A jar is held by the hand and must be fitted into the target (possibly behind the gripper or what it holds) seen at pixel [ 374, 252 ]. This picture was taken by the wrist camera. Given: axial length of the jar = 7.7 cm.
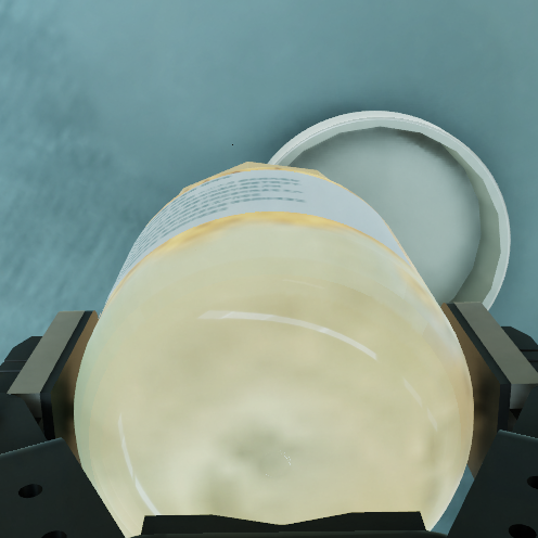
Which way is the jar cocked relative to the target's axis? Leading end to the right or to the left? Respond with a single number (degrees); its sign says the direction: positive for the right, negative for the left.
-1

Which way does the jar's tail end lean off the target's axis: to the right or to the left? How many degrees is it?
Right, 1°

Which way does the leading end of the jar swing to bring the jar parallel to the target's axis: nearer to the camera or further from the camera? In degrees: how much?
Further, 1°

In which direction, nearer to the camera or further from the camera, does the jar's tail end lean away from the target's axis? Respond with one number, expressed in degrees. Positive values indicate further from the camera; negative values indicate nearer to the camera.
+1
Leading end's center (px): (264, 287)
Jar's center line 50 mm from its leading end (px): (270, 381)
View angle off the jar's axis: 20°
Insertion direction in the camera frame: [0.03, -0.29, 0.96]
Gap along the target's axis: 13.2 mm
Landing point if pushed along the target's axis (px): (264, 270)
